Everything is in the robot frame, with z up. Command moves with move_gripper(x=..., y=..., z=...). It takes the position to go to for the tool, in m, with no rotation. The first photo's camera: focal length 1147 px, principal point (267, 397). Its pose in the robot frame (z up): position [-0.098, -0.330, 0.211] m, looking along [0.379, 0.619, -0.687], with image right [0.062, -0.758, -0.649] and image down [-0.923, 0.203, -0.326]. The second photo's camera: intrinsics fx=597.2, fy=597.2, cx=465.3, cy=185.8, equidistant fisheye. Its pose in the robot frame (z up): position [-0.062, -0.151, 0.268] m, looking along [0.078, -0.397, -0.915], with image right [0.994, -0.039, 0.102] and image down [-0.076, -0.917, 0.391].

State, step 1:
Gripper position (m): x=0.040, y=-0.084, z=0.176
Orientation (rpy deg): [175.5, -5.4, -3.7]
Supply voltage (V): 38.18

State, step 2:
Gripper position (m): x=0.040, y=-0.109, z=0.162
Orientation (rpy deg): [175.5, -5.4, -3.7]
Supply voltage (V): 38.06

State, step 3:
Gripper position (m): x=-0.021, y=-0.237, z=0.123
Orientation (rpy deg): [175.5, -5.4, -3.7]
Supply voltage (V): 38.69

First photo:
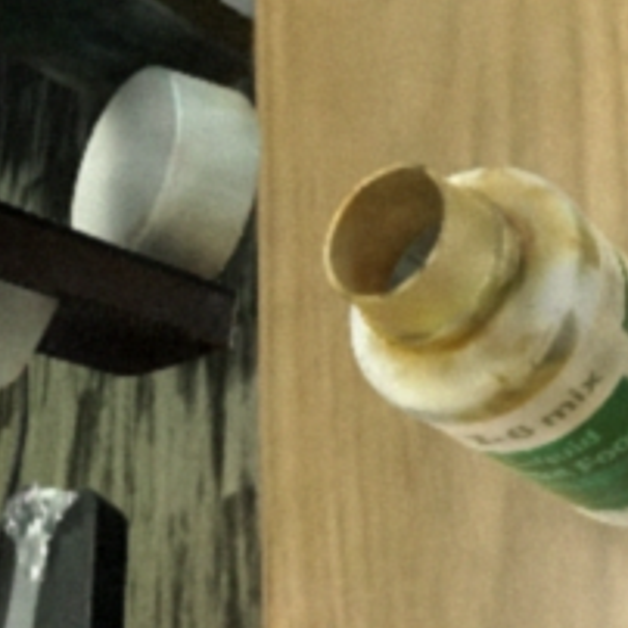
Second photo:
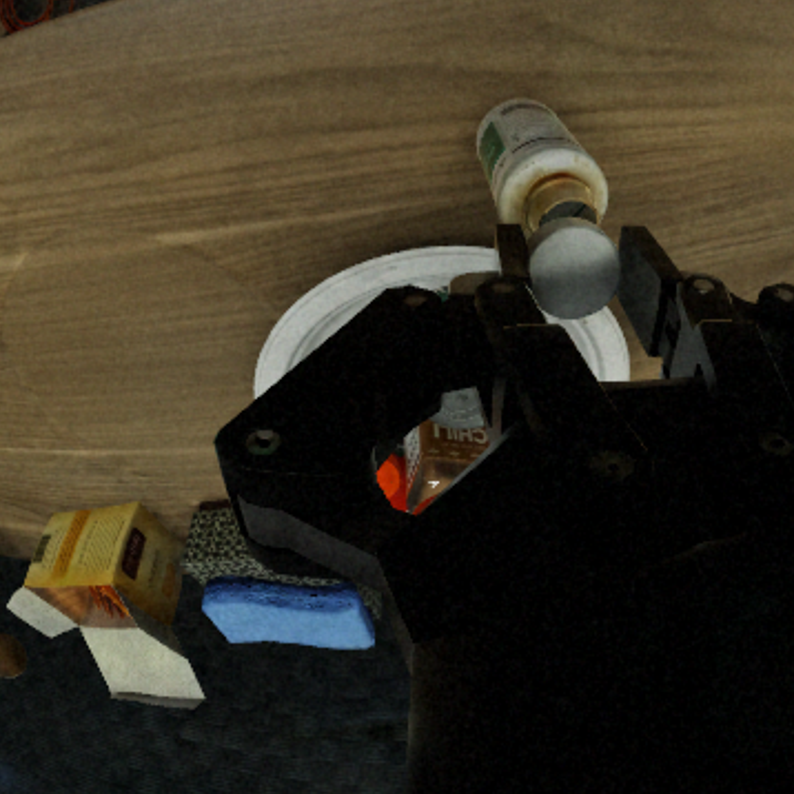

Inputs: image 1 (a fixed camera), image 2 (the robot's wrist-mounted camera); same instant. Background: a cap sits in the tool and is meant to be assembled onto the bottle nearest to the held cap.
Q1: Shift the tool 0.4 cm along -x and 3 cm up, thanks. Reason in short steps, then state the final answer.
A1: Now at x=-0.021, y=-0.237, z=0.123
Move by x=-0.004, y=0.000, z=0.030
x: -0.021 - 0.004 = -0.025
y: -0.237 + 0.000 = -0.237
z: 0.123 + 0.030 = 0.153
=> move_gripper(x=-0.025, y=-0.237, z=0.153)
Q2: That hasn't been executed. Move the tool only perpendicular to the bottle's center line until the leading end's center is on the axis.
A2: move_gripper(x=-0.012, y=-0.242, z=0.123)
